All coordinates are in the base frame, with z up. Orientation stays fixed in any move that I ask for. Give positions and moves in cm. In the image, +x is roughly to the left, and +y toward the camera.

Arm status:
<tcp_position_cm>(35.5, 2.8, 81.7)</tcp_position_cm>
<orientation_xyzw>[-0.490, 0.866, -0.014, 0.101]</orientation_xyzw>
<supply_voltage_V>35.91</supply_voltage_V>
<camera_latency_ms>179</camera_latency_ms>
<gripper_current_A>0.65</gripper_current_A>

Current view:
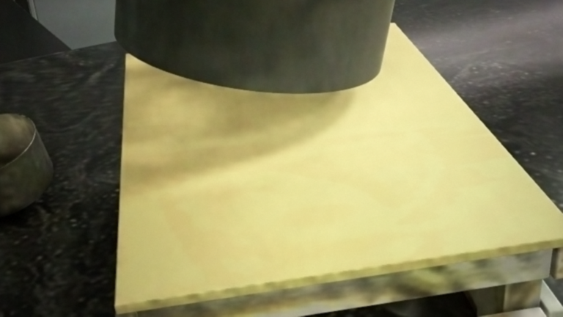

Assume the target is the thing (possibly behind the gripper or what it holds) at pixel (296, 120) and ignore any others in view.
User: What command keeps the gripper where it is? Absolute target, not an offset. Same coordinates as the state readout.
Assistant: (35.5, 2.8, 81.7)
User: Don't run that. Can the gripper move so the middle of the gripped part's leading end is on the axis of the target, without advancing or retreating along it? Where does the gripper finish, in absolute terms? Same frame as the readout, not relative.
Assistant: (34.2, 5.2, 81.7)
